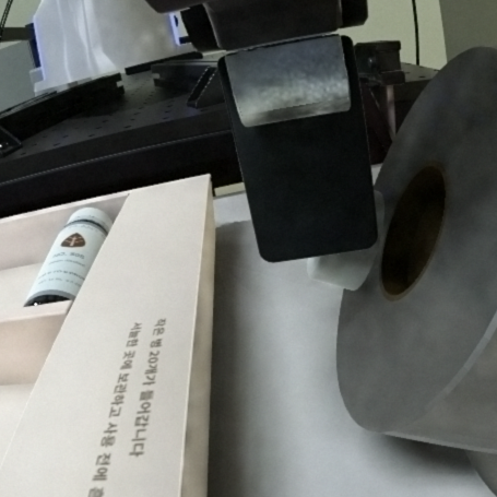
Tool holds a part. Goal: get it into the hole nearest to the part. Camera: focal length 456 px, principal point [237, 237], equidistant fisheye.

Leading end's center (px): [365, 240]
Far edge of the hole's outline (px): [389, 224]
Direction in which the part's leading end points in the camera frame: [0.97, 0.25, -0.01]
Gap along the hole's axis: 3.0 mm
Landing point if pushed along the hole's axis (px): [377, 244]
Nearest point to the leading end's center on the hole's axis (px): [396, 224]
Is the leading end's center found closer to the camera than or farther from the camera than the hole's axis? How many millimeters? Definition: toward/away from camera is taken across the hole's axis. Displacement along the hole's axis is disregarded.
15.9 mm farther
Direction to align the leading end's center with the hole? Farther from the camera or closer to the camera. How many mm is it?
15.9 mm closer
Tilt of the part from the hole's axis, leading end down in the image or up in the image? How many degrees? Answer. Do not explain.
3° up
